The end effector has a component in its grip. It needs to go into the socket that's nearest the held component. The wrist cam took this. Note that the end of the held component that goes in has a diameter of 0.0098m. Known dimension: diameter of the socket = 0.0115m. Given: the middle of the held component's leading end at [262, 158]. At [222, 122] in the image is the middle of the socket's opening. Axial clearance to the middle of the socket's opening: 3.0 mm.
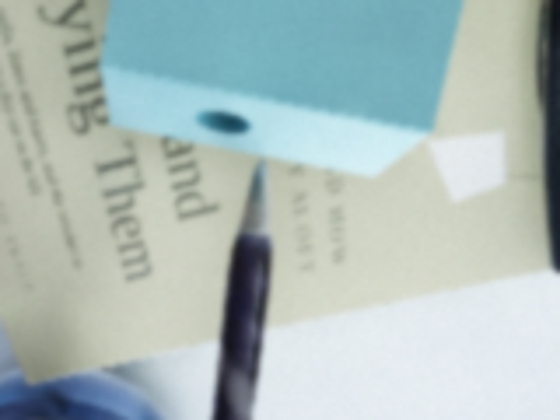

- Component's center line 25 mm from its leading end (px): [248, 280]
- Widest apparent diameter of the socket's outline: 59 px
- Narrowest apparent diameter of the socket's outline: 20 px
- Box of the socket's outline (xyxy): [193, 111, 251, 133]
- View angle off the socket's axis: 72.0 deg
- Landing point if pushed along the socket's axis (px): [265, 143]

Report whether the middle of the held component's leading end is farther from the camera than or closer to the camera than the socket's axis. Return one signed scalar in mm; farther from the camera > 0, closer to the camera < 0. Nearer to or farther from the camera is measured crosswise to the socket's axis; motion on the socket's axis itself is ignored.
8.1

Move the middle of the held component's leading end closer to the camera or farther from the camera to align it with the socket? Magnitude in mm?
8.1 mm closer

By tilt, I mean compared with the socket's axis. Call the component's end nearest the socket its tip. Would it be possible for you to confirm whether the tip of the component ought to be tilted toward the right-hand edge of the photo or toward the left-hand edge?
It ought to be tilted toward the right-hand edge.

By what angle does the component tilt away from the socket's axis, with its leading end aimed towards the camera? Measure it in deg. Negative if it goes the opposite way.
13.7

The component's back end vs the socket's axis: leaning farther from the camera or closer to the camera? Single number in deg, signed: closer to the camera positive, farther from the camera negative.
-13.7
